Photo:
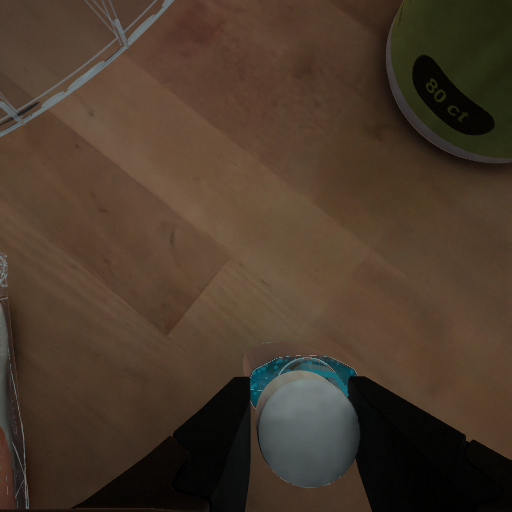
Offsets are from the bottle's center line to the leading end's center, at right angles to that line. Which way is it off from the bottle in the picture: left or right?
Left

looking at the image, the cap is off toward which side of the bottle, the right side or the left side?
the left side

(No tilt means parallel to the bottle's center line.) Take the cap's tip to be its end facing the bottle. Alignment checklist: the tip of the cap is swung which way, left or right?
right

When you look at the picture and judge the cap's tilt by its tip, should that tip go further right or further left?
The tip should go further left.

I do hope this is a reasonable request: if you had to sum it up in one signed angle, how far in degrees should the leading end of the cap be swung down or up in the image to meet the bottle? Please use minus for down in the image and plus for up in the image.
+4°

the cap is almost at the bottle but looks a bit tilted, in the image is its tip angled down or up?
its tip is angled down.

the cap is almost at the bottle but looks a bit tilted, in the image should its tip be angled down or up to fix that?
its tip should be angled up.

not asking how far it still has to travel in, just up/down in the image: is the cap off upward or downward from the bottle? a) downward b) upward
a
